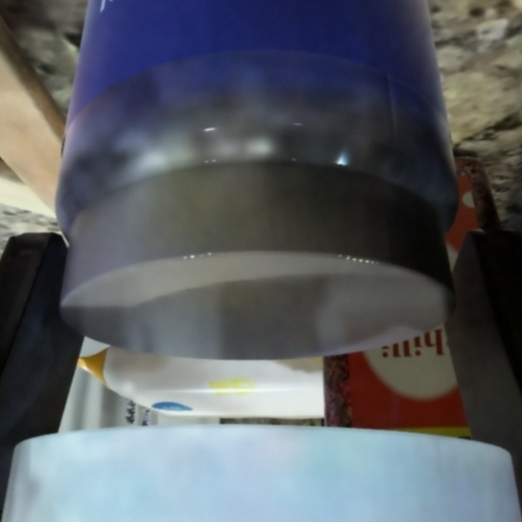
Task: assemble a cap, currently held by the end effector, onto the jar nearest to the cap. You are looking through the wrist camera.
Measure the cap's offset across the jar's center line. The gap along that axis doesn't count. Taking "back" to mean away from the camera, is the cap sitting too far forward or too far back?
too far back
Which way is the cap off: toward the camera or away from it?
Away from the camera, 2.9 mm.
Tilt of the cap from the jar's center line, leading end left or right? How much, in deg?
1 deg right
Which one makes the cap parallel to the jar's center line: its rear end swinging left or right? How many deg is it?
1 deg right
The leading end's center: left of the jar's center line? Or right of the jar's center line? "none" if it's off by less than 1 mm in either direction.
none
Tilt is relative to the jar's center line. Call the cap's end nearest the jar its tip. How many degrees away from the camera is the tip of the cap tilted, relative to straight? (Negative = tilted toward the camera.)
3°
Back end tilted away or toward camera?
toward
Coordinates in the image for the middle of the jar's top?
[255, 326]
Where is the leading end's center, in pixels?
[257, 456]
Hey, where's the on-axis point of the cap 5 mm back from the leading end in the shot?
[257, 495]
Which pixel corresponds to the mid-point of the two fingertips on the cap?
[259, 243]
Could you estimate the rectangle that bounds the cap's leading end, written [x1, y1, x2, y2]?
[16, 421, 509, 472]
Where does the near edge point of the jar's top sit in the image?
[254, 255]
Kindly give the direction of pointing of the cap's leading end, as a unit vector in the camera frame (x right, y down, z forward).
[0.02, -0.87, 0.49]
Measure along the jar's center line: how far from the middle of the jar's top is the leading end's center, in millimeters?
18.1 mm
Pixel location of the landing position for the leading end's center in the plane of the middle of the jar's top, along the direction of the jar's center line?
[255, 330]
